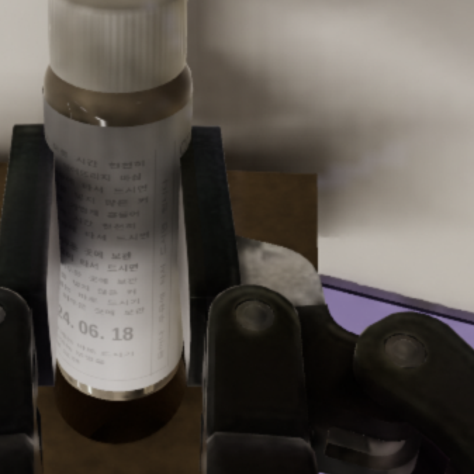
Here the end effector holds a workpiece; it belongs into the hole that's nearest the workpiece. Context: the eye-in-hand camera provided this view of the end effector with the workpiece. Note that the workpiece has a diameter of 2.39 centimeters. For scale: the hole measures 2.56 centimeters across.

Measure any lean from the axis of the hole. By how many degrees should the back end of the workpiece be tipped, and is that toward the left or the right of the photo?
7.5°, toward the left.

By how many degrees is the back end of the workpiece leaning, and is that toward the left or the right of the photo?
7.5°, toward the right.

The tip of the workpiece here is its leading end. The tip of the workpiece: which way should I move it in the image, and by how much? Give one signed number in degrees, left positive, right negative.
-7.5°

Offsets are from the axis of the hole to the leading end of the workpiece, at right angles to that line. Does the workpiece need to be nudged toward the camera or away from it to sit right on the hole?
Toward it

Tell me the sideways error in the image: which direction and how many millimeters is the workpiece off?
Right, 0.7 mm

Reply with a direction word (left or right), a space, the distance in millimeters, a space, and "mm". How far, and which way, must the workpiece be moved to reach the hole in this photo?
left 0.7 mm

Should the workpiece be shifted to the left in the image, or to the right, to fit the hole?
It should be shifted to the left.

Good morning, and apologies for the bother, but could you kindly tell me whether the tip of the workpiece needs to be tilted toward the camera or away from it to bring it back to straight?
Away

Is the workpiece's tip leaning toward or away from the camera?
It's leaning toward the camera.
